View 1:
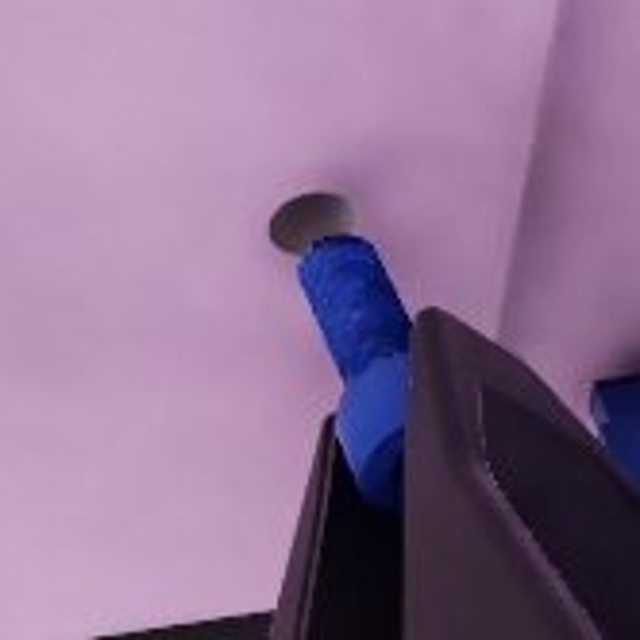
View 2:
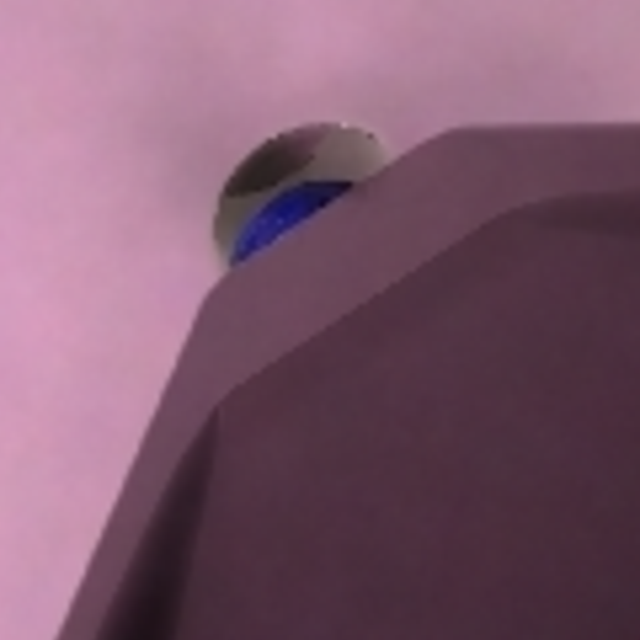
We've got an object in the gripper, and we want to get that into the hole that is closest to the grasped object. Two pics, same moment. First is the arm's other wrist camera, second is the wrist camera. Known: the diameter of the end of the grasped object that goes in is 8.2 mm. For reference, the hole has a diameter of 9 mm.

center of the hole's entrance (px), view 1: (313, 226)
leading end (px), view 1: (336, 262)
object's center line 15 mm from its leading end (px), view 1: (383, 363)
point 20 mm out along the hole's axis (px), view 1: (353, 374)
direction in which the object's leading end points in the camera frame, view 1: [-0.32, -0.65, 0.69]
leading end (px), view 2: (321, 269)
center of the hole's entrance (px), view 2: (315, 222)
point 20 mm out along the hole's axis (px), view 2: (452, 438)
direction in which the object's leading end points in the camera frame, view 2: [-0.24, -0.14, 0.96]
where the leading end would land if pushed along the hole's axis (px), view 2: (279, 199)
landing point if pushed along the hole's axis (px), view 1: (322, 211)
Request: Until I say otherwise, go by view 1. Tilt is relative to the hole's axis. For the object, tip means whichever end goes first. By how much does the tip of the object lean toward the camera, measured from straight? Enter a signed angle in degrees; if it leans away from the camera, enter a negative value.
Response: -5°
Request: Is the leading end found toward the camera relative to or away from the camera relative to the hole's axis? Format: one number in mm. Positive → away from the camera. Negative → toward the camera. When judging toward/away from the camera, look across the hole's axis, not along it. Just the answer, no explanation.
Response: -2
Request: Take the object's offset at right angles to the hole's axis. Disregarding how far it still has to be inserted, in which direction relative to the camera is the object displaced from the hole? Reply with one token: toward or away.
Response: toward
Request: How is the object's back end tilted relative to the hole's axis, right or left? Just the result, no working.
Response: right
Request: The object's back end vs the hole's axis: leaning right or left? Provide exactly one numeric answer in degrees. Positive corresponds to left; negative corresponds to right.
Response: -7
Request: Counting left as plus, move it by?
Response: 1 mm
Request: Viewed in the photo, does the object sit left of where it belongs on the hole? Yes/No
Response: No
